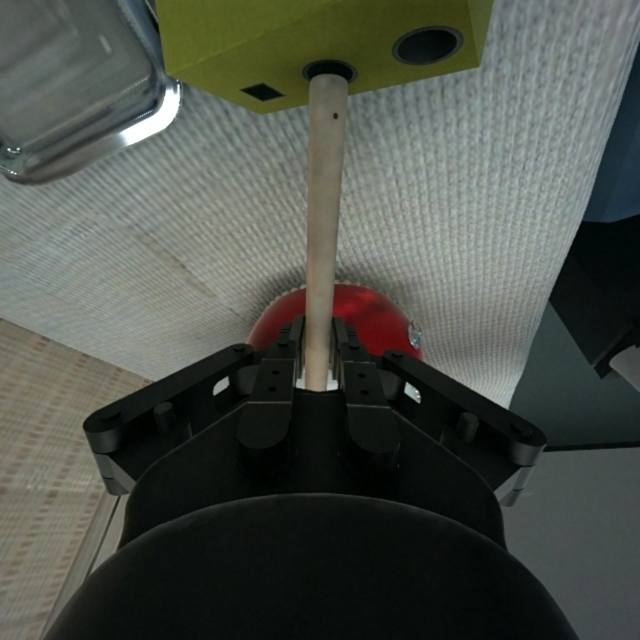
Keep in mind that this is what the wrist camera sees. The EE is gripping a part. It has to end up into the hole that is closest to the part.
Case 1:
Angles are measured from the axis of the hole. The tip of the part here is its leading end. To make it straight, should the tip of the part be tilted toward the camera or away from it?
The tip should be tilted 6.2° away from the camera.

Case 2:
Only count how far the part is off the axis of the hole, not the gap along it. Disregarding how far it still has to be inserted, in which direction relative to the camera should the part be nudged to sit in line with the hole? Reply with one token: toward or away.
away
